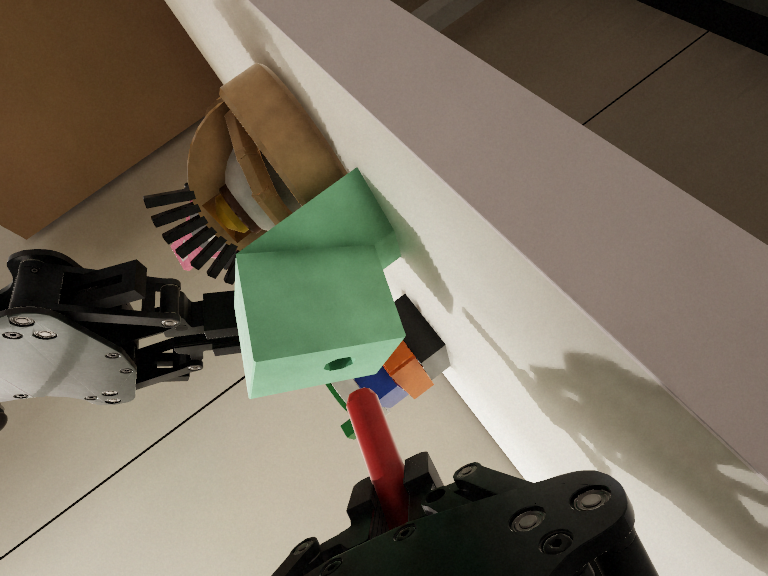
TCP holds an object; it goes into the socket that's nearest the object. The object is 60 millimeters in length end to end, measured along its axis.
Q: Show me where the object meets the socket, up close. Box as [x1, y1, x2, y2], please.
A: [270, 300, 500, 530]
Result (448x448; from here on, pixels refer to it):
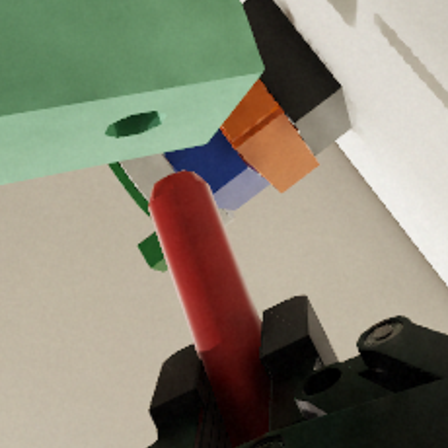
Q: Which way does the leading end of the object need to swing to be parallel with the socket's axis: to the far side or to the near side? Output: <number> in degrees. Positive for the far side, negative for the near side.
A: -4
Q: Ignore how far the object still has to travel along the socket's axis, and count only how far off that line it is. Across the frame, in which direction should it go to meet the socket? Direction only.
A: left
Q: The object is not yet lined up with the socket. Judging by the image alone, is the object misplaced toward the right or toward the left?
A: Toward the right
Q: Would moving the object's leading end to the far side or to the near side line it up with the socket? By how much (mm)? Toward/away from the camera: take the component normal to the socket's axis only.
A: 2.7 mm to the far side
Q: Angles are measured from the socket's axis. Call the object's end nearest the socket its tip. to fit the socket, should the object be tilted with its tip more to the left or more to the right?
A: right
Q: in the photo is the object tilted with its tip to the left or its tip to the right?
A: left
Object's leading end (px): (172, 179)
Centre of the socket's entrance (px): (135, 124)
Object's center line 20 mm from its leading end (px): (214, 296)
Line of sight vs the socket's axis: 72°
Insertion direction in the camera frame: [-0.29, -0.85, 0.44]
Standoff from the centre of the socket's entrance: 12.1 mm
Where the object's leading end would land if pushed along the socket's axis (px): (154, 114)
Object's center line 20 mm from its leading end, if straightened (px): (205, 300)
